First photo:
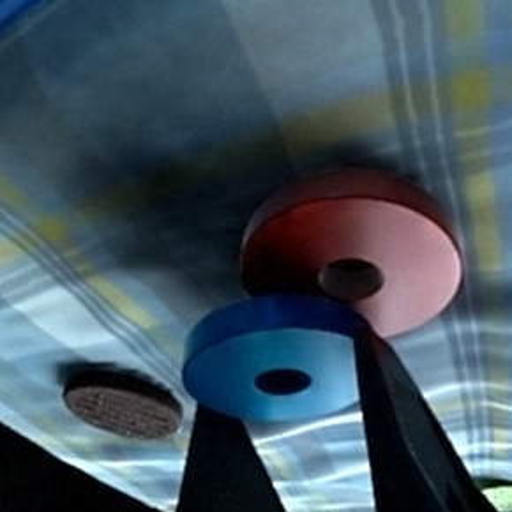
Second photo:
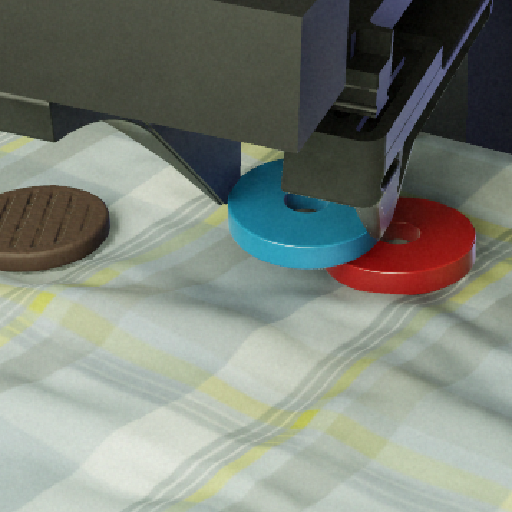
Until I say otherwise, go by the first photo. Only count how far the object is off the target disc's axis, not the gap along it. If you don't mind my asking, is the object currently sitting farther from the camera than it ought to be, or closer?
farther
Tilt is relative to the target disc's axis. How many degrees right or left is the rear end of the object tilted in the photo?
7.7° right.
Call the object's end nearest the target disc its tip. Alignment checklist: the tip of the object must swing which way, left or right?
right
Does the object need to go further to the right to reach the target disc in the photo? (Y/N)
Y
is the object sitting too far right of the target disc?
no
